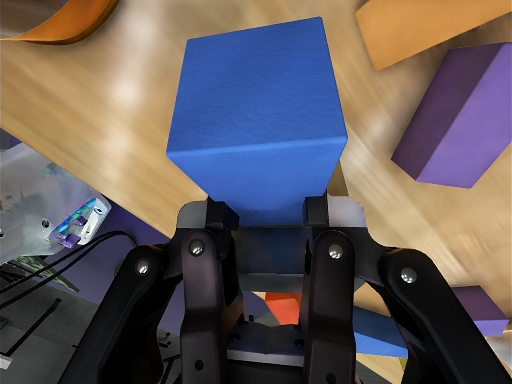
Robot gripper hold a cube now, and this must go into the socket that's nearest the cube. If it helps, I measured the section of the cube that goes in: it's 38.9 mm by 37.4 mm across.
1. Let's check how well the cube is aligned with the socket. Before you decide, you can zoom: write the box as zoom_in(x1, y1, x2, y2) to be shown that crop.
zoom_in(140, 0, 440, 300)
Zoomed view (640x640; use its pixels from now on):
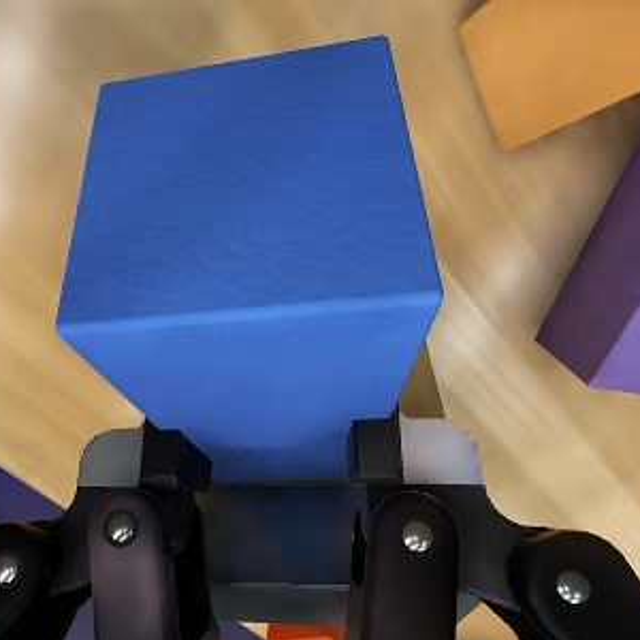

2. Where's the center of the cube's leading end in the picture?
[283, 411]

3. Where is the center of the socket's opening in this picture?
[287, 416]

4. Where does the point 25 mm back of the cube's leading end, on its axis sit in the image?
[275, 370]

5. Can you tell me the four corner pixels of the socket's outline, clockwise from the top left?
[222, 364], [356, 355], [372, 484], [205, 487]

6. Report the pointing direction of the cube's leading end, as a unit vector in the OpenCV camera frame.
[0.15, 0.36, 0.92]

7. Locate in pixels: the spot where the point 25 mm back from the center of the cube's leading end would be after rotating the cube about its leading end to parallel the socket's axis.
[272, 346]

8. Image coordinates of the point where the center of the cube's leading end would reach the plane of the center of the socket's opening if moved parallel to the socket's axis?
[285, 423]

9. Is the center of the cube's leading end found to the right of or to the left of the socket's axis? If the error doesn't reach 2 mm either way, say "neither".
neither

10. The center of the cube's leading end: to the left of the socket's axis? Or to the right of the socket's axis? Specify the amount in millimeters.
1 mm left

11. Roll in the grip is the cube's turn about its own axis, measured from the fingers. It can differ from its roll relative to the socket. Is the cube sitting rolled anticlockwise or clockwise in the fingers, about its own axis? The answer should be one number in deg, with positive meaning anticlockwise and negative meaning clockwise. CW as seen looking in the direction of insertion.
2

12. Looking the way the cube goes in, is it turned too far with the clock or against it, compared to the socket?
Against it

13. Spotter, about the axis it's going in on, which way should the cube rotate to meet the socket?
Clockwise

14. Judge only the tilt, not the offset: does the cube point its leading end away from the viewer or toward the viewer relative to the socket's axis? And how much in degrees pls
15° away

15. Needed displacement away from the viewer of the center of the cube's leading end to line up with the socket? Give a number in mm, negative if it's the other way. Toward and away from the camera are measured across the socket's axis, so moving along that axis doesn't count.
2

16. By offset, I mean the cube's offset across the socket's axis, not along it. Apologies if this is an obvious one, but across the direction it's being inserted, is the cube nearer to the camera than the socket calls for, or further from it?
nearer
